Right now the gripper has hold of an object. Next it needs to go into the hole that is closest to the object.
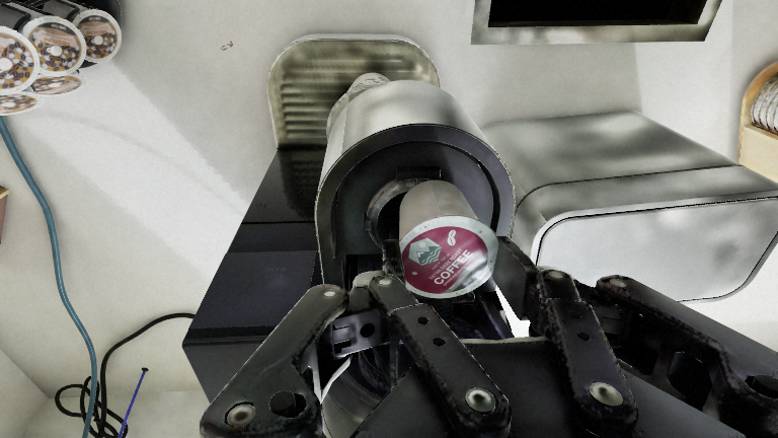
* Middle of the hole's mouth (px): (416, 224)
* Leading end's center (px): (432, 208)
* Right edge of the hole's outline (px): (455, 214)
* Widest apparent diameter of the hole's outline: 79 px
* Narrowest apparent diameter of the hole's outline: 64 px
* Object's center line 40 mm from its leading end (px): (444, 254)
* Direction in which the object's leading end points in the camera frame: [-0.05, -0.56, 0.83]
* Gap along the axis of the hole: 1.1 mm
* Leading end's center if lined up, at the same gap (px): (416, 225)
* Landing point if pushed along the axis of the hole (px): (432, 207)
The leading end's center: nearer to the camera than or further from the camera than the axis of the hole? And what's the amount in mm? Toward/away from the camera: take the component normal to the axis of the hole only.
Nearer, 8.7 mm
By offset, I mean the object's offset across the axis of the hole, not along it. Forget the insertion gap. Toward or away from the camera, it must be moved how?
Away from the camera
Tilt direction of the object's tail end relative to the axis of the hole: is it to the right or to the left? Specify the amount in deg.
Left, 0.5°
